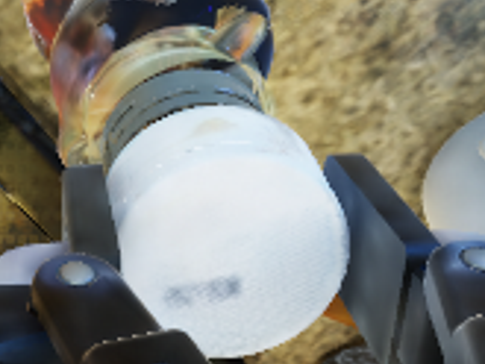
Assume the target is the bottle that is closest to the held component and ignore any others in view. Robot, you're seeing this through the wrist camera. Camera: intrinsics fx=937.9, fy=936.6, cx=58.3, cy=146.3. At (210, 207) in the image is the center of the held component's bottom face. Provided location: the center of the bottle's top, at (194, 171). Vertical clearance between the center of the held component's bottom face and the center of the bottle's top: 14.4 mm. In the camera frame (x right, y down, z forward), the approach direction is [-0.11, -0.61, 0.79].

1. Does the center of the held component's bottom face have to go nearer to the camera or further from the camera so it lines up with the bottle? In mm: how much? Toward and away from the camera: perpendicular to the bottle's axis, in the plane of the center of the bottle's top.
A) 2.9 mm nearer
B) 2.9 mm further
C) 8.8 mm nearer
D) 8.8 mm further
B
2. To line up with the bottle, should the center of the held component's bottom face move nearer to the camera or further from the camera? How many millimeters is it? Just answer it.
Further, 2.9 mm
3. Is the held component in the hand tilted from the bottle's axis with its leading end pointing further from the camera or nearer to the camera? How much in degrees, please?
Further, 14°
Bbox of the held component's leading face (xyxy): [99, 104, 321, 301]
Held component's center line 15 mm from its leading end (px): (226, 250)
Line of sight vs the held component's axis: 30°
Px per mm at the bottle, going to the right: 5.1
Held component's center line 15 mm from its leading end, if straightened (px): (231, 265)
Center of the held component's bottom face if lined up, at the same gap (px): (211, 219)
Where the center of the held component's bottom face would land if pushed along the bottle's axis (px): (193, 159)
